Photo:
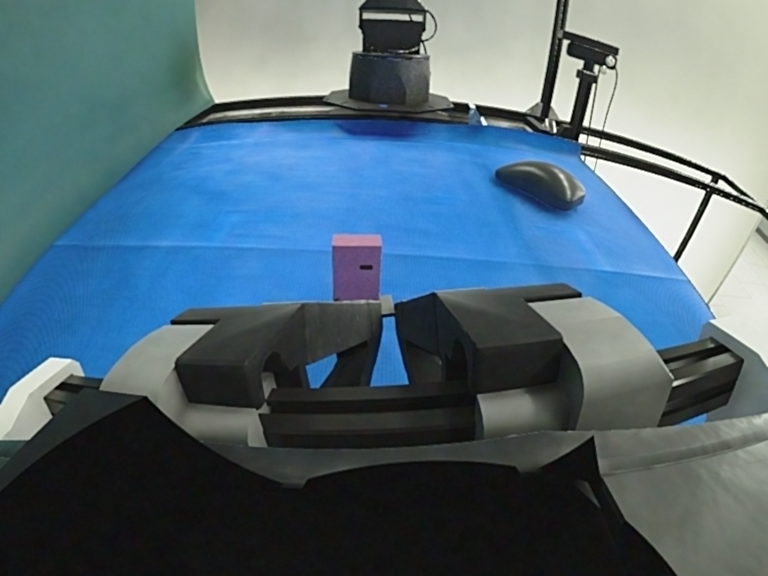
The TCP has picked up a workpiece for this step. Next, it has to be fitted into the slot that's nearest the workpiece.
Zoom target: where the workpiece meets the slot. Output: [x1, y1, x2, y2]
[350, 240, 450, 340]
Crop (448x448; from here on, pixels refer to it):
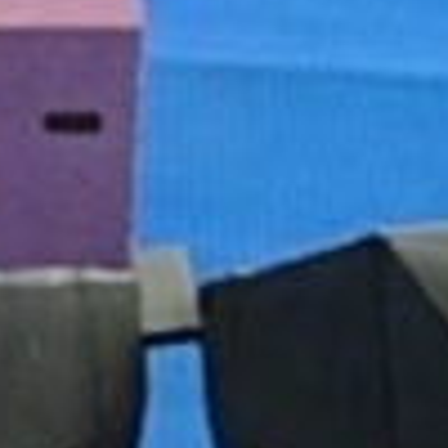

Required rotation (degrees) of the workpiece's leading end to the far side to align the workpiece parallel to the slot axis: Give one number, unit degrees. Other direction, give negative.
-1

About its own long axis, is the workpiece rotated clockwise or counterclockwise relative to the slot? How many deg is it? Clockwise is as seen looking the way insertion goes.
8 degrees counterclockwise

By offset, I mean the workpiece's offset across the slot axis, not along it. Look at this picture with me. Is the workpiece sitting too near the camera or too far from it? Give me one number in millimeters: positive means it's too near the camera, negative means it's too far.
-2.1 mm

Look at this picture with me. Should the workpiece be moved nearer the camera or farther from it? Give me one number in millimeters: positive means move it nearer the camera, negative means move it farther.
+2.1 mm

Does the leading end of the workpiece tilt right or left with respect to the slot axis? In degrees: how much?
1 degree left
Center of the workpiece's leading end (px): (156, 256)
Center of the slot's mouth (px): (72, 122)
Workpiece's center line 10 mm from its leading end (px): (167, 317)
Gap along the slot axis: 23.8 mm
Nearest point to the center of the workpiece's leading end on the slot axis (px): (84, 244)
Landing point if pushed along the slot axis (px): (135, 133)
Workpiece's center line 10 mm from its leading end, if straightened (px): (166, 319)
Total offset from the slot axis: 6.4 mm
